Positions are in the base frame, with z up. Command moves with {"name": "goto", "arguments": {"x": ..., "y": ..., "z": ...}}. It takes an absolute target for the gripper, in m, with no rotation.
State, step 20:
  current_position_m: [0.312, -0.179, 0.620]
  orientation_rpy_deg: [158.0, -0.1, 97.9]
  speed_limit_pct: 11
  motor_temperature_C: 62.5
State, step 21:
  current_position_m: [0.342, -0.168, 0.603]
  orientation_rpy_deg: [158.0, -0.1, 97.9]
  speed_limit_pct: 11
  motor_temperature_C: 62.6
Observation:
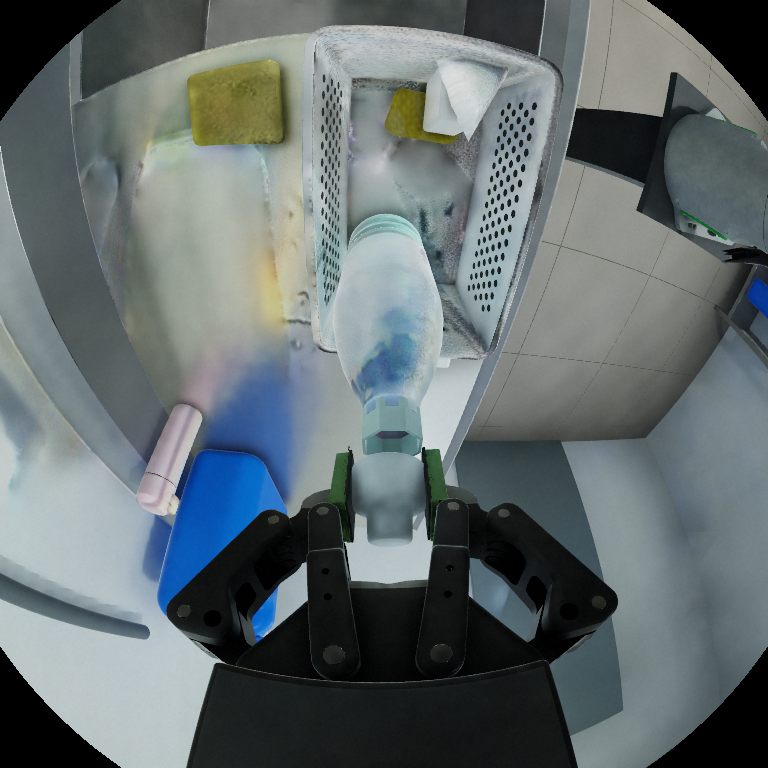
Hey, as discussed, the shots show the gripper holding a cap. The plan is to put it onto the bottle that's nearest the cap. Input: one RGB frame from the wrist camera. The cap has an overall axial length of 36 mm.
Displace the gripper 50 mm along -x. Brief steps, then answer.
Now at [0.342, -0.168, 0.603]
Move by [-0.050, 0.000, 0.000]
x: 0.342 - 0.050 = 0.292
y: -0.168 + 0.000 = -0.168
z: 0.603 + 0.000 = 0.603
Answer: {"name": "goto", "arguments": {"x": 0.292, "y": -0.168, "z": 0.603}}
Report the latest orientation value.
[158.0, -0.1, 97.9]
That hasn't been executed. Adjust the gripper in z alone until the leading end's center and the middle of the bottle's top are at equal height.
{"name": "goto", "arguments": {"x": 0.342, "y": -0.168, "z": 0.597}}
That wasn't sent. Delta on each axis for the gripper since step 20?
[0.030, 0.011, -0.017]
